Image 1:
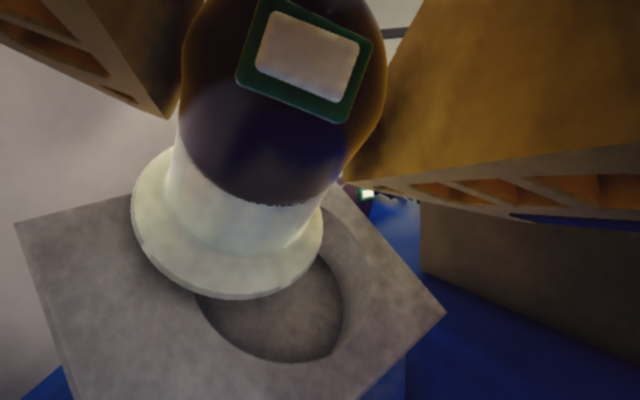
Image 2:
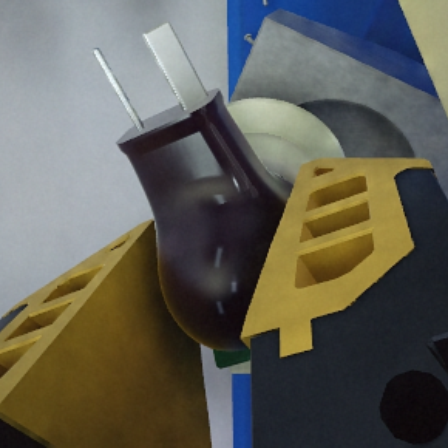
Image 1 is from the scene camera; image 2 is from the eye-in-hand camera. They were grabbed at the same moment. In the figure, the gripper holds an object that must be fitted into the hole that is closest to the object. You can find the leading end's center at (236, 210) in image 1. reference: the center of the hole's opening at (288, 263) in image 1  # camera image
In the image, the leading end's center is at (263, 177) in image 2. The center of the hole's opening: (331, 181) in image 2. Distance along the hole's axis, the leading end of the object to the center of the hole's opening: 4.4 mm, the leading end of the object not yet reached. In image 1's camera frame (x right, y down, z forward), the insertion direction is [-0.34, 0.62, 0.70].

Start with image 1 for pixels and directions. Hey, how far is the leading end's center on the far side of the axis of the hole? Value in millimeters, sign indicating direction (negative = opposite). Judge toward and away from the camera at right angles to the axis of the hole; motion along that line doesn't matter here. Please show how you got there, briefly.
Image 1: leading end at (236, 210), hole at (288, 263)
Image 2: leading end at (263, 177), hole at (331, 181)
Let g be the gap along the axis, d the offset away from image 1's camera, and s the offset to the right in image 1
s ≈ -18.1 mm
In image 1 it looks 5.4 mm out along the axis: 0.55 g + 0.82 d + 0.15 s = 5.4
In image 2 it looks 2.7 mm out along the axis: 0.42 g - 0.83 d - 0.36 s = 2.7
Solving: g = 4.5 mm, d = 6.9 mm
Answer: 6.9

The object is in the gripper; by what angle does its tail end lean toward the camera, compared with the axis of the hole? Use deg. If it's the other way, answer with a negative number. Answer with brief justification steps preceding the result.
If it were straight, the object would be seen about 38° from end-on
It's seen about 34° from end-on
Its tail end leans 38 - 34 = 4° toward the camera, so its leading end points away from the camera
Answer: 4

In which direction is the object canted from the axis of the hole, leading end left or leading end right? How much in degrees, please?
left, 4°
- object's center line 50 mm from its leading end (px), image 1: (303, 43)
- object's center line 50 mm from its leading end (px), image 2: (234, 289)
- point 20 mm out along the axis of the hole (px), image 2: (325, 213)
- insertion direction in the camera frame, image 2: [0.20, -0.33, 0.92]
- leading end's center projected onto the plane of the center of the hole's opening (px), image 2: (266, 171)
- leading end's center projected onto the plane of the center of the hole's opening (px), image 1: (233, 220)
